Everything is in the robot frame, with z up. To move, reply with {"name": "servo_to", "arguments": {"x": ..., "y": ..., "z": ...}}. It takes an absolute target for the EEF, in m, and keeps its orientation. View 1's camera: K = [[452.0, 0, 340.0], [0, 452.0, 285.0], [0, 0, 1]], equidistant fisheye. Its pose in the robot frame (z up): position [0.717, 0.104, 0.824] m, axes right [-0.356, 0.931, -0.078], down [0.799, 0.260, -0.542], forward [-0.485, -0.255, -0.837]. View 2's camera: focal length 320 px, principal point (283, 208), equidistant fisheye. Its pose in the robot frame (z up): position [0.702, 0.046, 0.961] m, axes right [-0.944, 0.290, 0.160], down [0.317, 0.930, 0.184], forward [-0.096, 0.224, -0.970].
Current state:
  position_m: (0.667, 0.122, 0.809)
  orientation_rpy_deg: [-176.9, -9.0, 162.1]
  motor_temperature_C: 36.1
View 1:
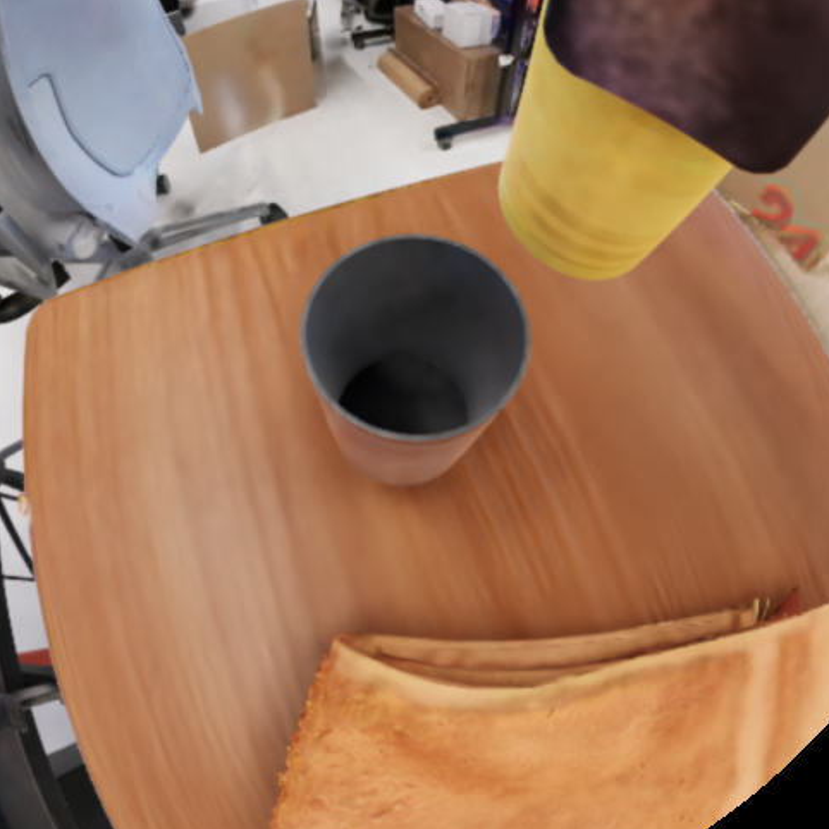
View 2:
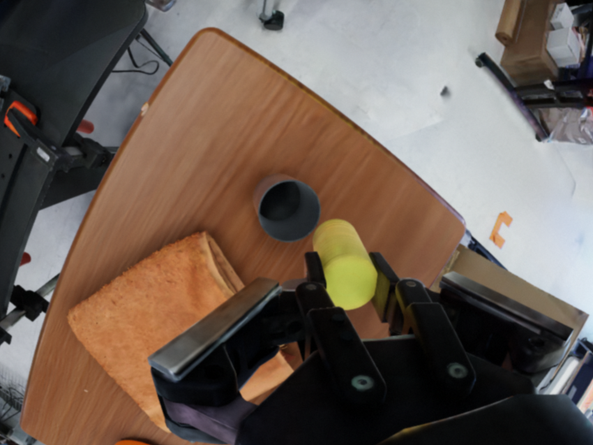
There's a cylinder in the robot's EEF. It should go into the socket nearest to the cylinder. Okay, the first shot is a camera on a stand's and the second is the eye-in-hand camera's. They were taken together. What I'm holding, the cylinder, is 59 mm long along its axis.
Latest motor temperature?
36.1 C

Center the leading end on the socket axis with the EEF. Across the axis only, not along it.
{"name": "servo_to", "arguments": {"x": 0.687, "y": 0.099, "z": 0.809}}

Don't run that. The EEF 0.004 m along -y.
{"name": "servo_to", "arguments": {"x": 0.667, "y": 0.118, "z": 0.809}}
